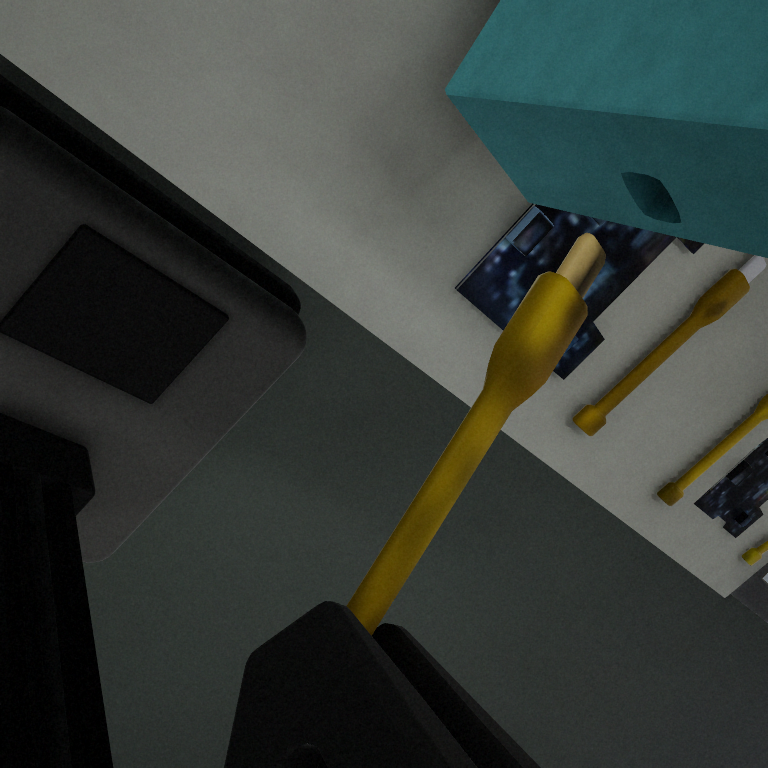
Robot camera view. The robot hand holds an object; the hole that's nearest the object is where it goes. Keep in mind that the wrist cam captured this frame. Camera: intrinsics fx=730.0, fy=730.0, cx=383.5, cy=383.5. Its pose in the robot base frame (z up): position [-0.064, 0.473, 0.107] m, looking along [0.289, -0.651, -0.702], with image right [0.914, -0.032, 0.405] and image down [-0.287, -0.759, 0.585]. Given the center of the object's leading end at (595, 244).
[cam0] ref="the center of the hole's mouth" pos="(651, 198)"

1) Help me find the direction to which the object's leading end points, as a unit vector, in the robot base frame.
[0.75, 0.58, -0.32]
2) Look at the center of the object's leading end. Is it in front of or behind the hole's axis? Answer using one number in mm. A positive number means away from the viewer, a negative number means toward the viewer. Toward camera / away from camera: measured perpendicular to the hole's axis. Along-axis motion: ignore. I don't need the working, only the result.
-7.7
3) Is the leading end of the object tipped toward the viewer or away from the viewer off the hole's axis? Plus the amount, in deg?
away, 1°
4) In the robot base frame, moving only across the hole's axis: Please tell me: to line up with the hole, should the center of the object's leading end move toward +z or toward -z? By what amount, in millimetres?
-z, 2.0 mm
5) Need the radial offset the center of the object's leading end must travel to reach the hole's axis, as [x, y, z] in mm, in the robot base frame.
[4.6, -6.7, -2.0]
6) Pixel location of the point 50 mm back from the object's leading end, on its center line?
(387, 574)
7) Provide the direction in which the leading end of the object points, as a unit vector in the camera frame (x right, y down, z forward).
[0.54, -0.84, 0.06]
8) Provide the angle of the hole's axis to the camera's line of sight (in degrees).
66°
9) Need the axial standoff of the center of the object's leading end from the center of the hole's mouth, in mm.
12.3 mm
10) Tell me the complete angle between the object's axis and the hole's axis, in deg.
1°
